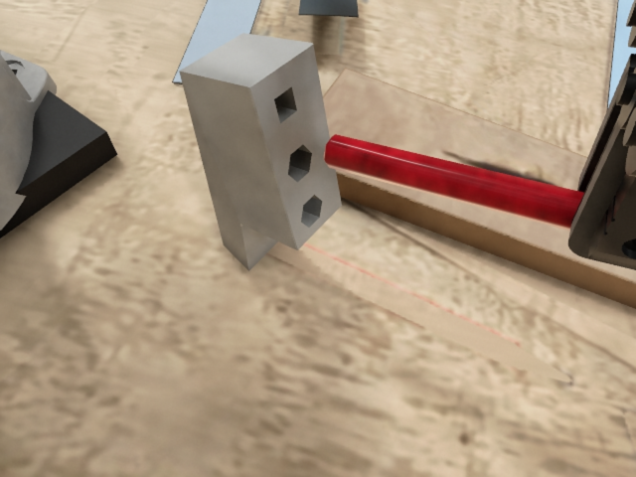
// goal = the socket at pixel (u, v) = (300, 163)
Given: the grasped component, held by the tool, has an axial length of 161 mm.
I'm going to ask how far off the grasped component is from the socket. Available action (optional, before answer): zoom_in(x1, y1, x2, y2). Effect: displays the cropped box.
zoom_in(270, 30, 490, 250)
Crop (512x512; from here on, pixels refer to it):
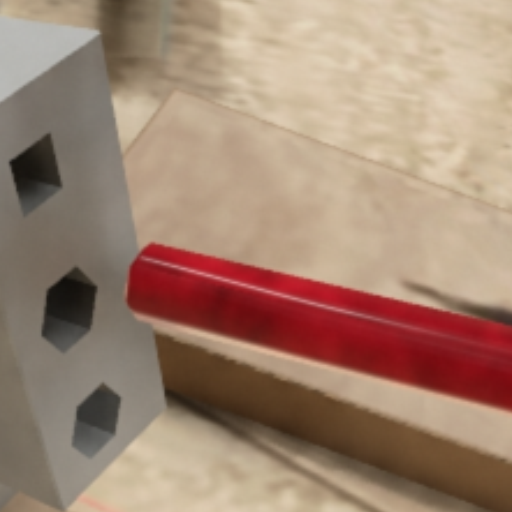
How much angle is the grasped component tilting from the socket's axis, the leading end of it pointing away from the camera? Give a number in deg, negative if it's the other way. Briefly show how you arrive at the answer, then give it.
If it were straight, the grasped component would be seen about 55° from end-on
It's seen about 69° from end-on
Its tail end leans 69 - 55 = 14° farther from the camera, so its leading end points closer to the camera
So: -14
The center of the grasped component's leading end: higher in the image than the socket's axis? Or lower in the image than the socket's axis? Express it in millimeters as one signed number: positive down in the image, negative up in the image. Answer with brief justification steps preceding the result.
Leading end at [137, 280], socket at [69, 310]
Gap along the axis ≈ 12.0 mm
Pushed straight in, it lands at [64, 258]
Its miss has a component of 48.3 px up in the image
Scale that way ≈ 7.63 px/mm
Offset = 48.3 / 7.63 = 6.3 mm
So: -6.3
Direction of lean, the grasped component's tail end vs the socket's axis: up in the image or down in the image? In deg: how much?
3 degrees up
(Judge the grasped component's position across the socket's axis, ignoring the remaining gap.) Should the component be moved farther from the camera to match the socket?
Yes
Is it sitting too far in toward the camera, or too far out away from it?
Too far in toward the camera
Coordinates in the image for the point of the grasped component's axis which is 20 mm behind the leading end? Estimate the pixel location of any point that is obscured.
[291, 318]
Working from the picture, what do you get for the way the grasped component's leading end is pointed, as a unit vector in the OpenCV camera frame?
[-0.90, -0.29, 0.33]
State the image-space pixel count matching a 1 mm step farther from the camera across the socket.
4.5
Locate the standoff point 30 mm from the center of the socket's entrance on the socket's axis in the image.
[259, 373]
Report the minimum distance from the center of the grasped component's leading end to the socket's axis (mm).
7.7
